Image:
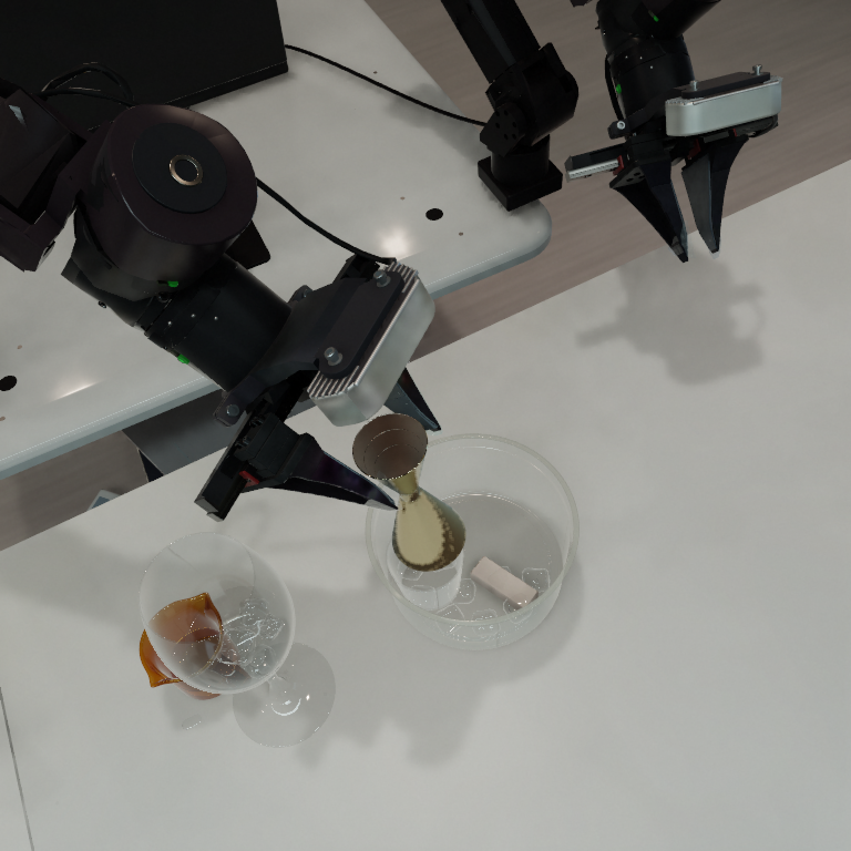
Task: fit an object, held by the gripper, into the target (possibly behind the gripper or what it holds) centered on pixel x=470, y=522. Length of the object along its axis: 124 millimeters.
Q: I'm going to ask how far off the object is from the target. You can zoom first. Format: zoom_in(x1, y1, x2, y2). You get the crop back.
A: zoom_in(290, 370, 720, 800)
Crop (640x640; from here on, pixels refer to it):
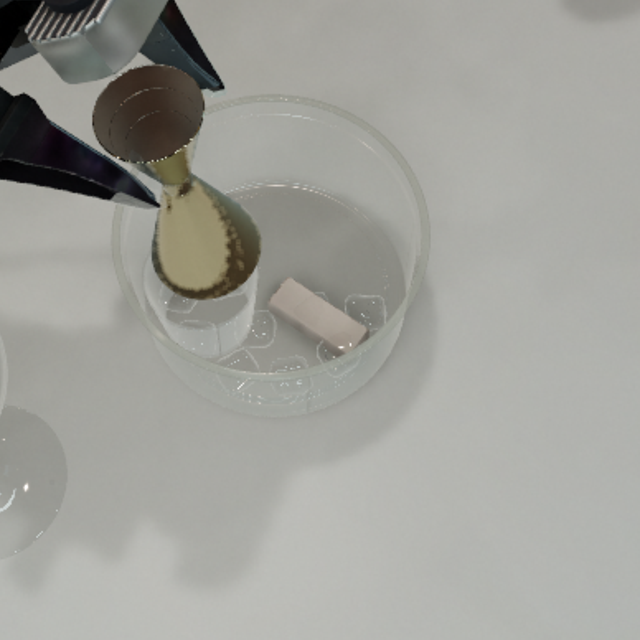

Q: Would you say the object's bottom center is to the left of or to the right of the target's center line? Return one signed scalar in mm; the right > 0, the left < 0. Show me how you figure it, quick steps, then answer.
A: Bottom at [206, 247], target at [268, 226]
Gap along the axis ≈ 10.8 mm
Pushed straight in, it lands at [208, 257]
Its miss has a component of 64.4 px to the left
Scale that way ≈ 2.1 px/mm
Offset = 64.4 / 2.1 = 30.7 mm
=> -30.7

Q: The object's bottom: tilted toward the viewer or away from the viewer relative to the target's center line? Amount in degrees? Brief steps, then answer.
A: If it were straight, the object would be seen about 27° from end-on
It's seen about 27° from end-on
Its top leans 27 - 27 = 0°
=> 0 deg

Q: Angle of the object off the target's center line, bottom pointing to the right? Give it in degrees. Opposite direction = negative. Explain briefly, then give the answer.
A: Bottom at [206, 247]
50 mm back along its center line: [185, 199]
If it were straight, that would be at [196, 195]
The difference has a component of 11.5 px to the left
At about 2.31 px/mm, that's 11.5 / 2.31 = 5.0 mm
Its top leans asin(5.0 / 50) = 6° that way, so its bottom points to the right
=> 6

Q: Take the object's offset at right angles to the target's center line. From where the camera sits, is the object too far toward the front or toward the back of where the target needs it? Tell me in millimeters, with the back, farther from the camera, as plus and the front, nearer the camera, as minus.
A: -12.1 mm

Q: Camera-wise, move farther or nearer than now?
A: Farther

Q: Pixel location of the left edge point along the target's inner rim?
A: [119, 245]

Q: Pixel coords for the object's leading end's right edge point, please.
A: [261, 237]

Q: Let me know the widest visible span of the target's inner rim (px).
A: 302 px

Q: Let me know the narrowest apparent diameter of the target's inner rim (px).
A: 269 px

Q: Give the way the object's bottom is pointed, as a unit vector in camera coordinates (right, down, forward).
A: [0.18, 0.53, 0.83]

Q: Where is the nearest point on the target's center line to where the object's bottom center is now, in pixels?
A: [268, 215]
